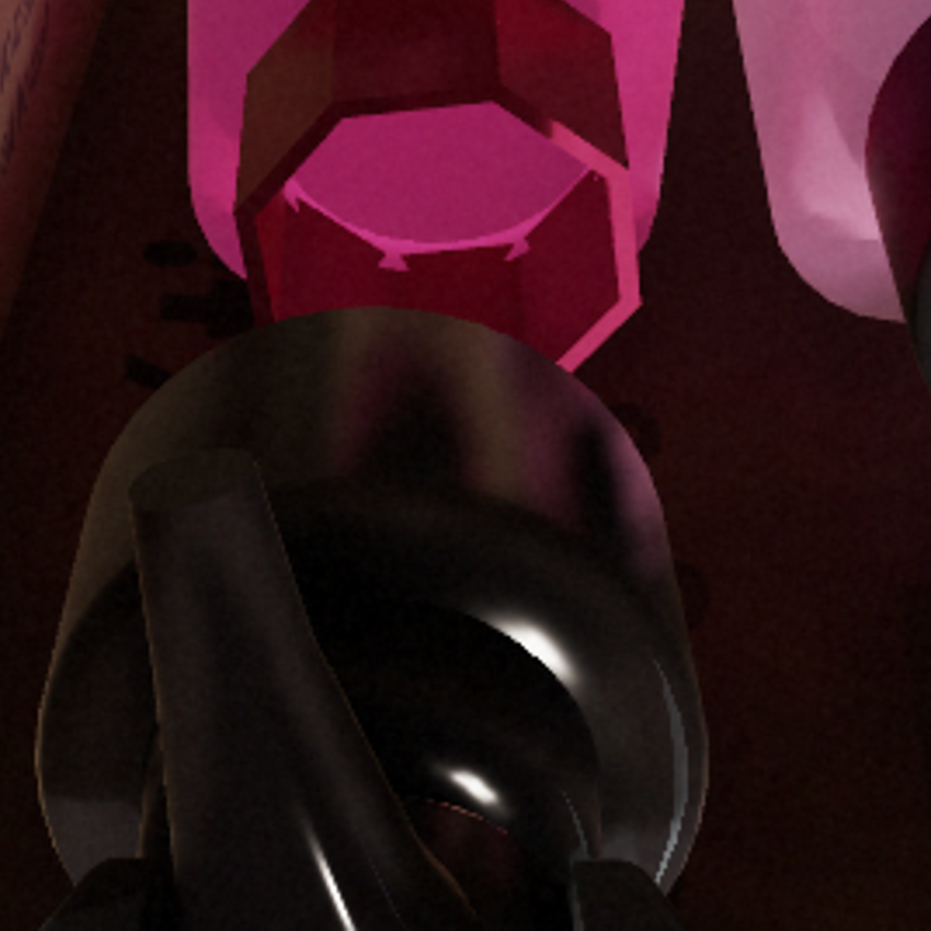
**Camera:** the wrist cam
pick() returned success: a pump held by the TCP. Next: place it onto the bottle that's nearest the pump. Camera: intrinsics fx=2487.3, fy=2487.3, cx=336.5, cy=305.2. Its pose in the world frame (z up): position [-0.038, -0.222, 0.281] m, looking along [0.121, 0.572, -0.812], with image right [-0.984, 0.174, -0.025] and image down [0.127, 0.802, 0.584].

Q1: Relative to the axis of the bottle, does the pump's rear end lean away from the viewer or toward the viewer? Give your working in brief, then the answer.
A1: If it were straight, the pump would be seen about 42° from end-on
It's seen about 30° from end-on
Its rear end leans 42 - 30 = 12° toward the viewer, so its leading end points away from the viewer
So: Toward
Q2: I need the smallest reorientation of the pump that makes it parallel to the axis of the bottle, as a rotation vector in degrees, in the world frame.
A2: [-12, 2, 0]
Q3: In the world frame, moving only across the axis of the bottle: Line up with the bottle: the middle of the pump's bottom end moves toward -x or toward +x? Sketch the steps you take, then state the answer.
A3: Move to the right ≈ 4.2 mm, along [-0.99, 0.16, 0.00]
Move away from the viewer ≈ -0.1 mm, along [0.16, 0.99, 0.00]
x: 4.2 × -0.99 + -0.1 × 0.16 = -4.2 mm
So: -x
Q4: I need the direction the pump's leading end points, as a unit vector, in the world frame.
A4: [0.04, 0.21, -0.98]
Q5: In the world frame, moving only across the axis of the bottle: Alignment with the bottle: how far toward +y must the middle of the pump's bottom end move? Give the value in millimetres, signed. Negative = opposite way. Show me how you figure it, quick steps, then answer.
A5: Move to the right ≈ 4.2 mm, along [-0.99, 0.16, 0.00]
Move away from the viewer ≈ -0.1 mm, along [0.16, 0.99, 0.00]
y: 4.2 × 0.16 + -0.1 × 0.99 = 0.6 mm
So: 0.6
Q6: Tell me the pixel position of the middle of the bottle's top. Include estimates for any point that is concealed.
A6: [438, 259]
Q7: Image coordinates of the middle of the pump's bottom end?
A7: [374, 575]
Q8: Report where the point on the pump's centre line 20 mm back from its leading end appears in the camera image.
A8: [371, 766]
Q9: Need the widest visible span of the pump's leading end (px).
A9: 586
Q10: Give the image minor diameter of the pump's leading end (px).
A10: 510
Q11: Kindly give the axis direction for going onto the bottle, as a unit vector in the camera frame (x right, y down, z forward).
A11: [0.02, -0.58, 0.81]
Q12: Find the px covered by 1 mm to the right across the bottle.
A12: 14.2
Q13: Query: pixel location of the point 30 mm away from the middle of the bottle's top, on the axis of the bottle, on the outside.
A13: [443, 540]
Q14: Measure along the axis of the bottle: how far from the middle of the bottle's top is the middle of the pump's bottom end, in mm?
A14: 33.1 mm
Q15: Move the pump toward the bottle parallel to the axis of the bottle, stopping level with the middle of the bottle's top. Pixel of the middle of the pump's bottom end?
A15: [379, 261]
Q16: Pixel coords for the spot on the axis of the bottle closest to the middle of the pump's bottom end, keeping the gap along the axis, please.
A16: [443, 574]
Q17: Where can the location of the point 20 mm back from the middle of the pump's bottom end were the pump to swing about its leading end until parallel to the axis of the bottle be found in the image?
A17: [369, 827]
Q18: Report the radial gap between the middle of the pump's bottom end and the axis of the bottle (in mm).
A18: 4.2
